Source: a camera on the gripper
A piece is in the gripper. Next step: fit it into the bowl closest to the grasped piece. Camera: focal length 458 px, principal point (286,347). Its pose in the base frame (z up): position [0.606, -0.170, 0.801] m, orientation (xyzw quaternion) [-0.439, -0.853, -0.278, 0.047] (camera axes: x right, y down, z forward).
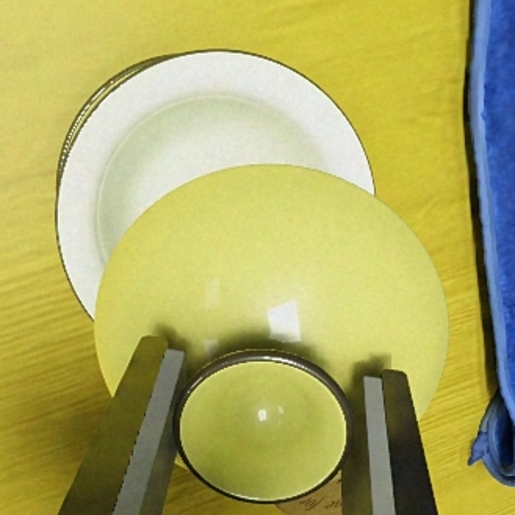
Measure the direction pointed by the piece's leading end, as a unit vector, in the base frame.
[-0.18, 0.29, -0.94]
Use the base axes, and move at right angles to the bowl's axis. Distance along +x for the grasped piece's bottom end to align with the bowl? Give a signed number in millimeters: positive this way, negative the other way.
-12.2
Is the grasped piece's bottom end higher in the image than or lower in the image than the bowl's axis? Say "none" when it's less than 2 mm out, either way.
lower
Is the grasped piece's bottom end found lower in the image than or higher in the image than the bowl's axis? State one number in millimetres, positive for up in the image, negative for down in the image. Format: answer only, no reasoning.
-13.9
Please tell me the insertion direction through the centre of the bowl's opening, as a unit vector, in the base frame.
[0.00, 0.00, -1.00]
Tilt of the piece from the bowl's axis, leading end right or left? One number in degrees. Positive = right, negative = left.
20
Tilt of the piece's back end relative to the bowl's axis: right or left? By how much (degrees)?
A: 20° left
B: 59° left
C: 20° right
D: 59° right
A
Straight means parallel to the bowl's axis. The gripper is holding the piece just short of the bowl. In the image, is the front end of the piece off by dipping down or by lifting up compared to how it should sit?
down
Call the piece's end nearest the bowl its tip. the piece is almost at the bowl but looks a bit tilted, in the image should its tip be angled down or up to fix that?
its tip should be angled up.
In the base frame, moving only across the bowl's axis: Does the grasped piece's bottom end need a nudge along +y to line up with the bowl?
no
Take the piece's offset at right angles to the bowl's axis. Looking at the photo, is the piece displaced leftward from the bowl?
Yes
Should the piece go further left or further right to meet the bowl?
right
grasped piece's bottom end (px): (271,350)
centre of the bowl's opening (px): (234,239)
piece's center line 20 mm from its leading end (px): (266,396)
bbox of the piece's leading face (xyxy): [96, 164, 447, 485]
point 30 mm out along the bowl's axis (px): (264,270)
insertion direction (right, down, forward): [-0.32, -0.43, 0.84]
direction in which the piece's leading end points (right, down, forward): [0.01, -0.41, 0.91]
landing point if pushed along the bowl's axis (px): (229,287)
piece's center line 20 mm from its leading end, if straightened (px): (304,398)
